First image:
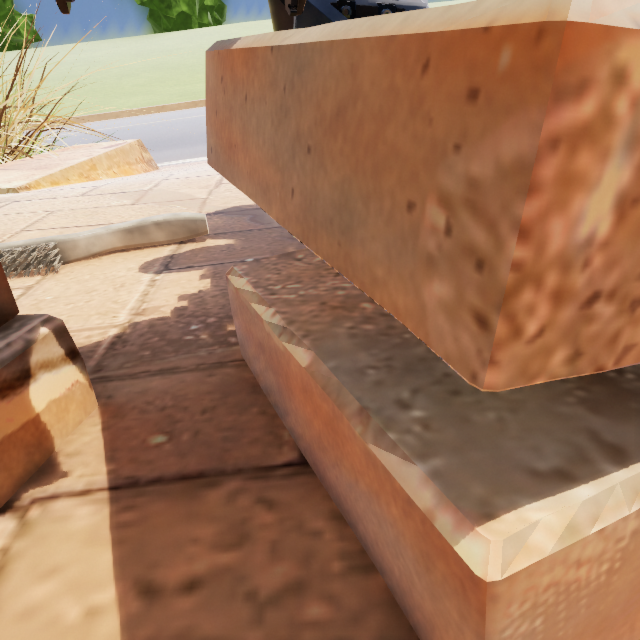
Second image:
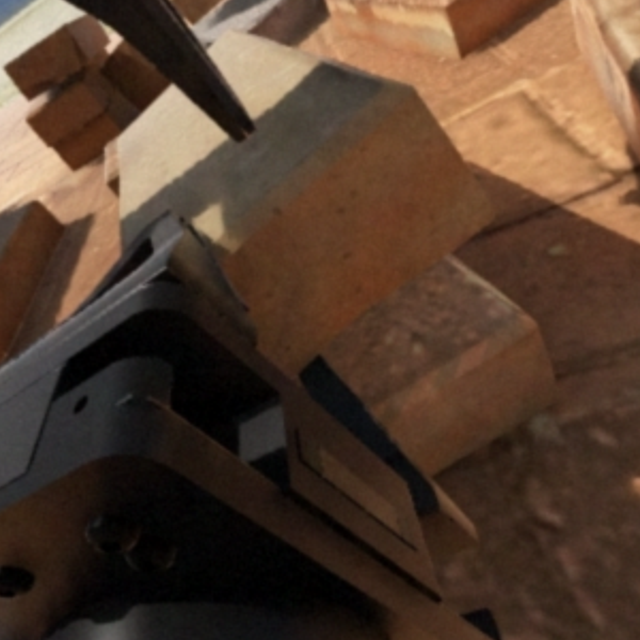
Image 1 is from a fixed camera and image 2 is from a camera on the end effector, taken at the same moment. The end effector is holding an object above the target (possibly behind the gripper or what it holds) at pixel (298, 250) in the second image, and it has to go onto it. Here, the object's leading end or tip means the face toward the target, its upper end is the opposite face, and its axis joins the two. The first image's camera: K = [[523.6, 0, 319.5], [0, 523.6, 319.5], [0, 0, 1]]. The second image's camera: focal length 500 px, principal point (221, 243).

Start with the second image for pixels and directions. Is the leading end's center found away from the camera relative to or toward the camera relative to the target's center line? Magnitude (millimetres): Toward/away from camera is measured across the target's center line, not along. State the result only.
0.6 mm away

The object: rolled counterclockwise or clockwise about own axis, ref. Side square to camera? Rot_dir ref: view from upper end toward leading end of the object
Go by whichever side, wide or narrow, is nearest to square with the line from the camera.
clockwise

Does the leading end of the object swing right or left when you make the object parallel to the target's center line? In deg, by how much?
9.4° left

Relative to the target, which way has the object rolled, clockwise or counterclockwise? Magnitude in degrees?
0.8° clockwise

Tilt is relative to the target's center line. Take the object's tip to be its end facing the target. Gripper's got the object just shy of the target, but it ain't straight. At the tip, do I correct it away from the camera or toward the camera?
Away

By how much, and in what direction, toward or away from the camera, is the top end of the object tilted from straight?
3.5° away from the camera

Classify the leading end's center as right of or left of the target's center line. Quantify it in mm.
0.6 mm right
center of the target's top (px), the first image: (416, 306)
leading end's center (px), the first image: (412, 214)
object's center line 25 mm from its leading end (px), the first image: (423, 135)
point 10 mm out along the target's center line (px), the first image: (415, 280)
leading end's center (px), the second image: (267, 200)
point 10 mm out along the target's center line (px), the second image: (289, 236)
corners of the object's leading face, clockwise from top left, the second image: (170, 194), (284, 88), (502, 214), (235, 429)
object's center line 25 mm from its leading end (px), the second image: (233, 163)
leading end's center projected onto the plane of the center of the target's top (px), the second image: (299, 249)
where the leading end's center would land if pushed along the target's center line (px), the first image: (415, 307)

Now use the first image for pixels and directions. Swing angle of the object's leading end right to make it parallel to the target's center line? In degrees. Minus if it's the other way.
9.9
